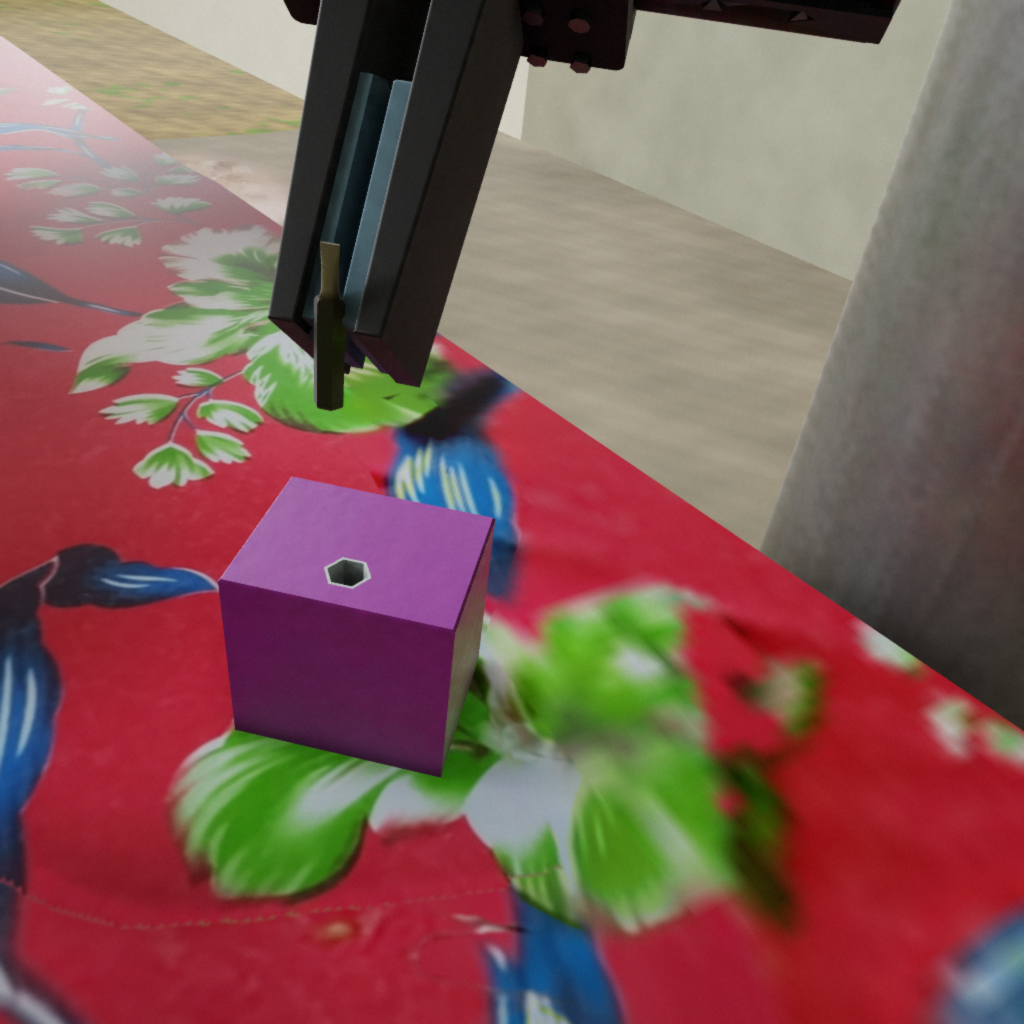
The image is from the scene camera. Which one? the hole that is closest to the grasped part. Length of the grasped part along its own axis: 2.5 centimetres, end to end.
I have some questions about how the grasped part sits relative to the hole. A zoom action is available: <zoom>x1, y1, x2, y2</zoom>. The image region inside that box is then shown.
<zoom>60, 250, 570, 760</zoom>
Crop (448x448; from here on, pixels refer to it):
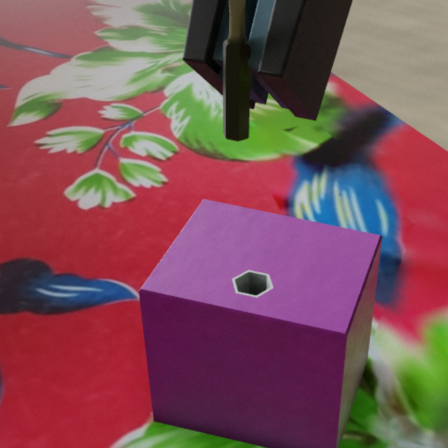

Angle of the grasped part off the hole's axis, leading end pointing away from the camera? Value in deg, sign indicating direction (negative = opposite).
-4.5

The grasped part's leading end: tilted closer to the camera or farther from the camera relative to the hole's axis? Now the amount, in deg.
closer, 4.5°

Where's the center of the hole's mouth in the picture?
(252,283)

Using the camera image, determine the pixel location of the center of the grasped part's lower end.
(235,136)

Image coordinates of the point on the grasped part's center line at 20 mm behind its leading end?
(237,25)

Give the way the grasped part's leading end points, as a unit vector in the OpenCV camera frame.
[-0.12, 0.84, 0.53]

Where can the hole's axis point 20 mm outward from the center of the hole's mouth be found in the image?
(252,202)

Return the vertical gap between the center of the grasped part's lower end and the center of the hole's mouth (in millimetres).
34.0 mm

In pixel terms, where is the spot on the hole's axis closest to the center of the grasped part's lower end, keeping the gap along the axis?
(252,137)

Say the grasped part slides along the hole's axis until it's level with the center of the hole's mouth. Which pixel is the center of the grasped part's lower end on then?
(238,283)

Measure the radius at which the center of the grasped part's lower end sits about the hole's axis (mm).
2.8 mm
